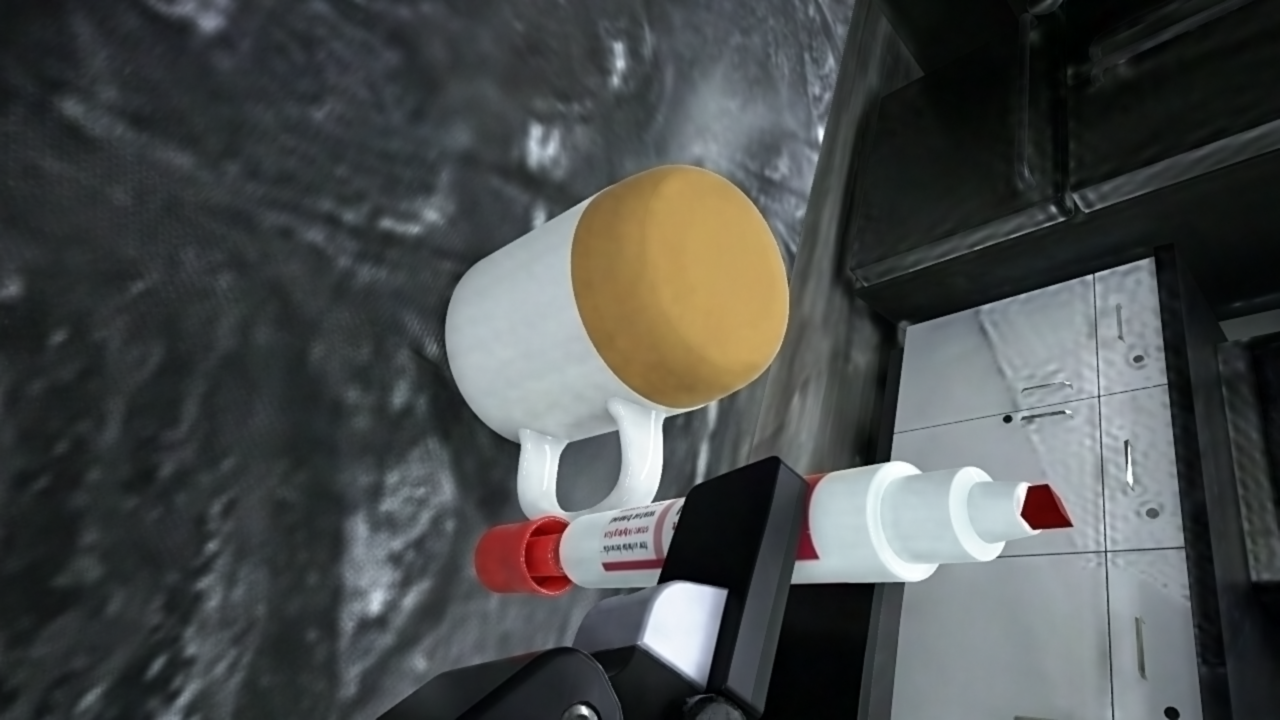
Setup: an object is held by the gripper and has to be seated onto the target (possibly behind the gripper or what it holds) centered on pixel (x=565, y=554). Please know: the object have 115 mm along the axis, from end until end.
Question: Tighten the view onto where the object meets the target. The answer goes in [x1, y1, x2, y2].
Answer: [500, 400, 710, 610]
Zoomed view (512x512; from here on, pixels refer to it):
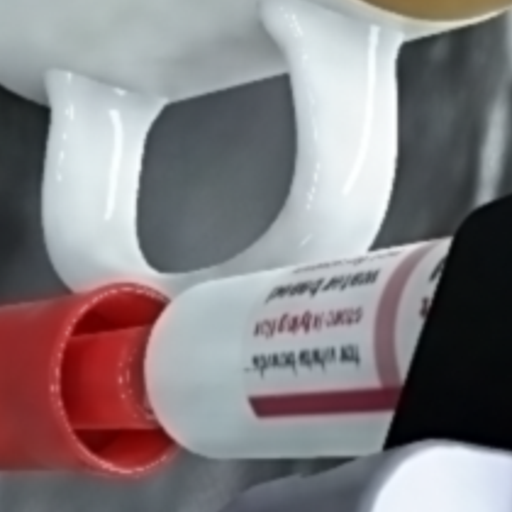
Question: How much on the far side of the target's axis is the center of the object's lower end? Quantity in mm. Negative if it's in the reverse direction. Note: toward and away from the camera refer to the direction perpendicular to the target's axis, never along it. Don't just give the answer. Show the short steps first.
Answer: Leading end at (218, 368), target at (159, 375)
Gap along the axis ≈ 2.0 mm
Pushed straight on, it lands at (206, 369)
Its miss has a component of 46.9 px away from the camera
Scale that way ≈ 8.12 px/mm
Offset = 46.9 / 8.12 = 5.8 mm
Final answer: 5.8
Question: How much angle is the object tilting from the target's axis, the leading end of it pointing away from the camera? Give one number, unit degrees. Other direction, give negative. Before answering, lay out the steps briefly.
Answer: Leading end at (218, 368)
20 mm back along its center line: (328, 358)
If it were straight, that would be at (357, 357)
The difference has a component of 26.7 px toward the camera
At about 8.17 px/mm, that's 26.7 / 8.17 = 3.3 mm
Its tail end leans asin(3.3 / 20) = 9° that way, so its leading end points away from the camera
Final answer: 9
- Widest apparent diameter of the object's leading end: 178 px
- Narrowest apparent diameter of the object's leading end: 150 px
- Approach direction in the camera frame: [-0.67, 0.23, 0.70]
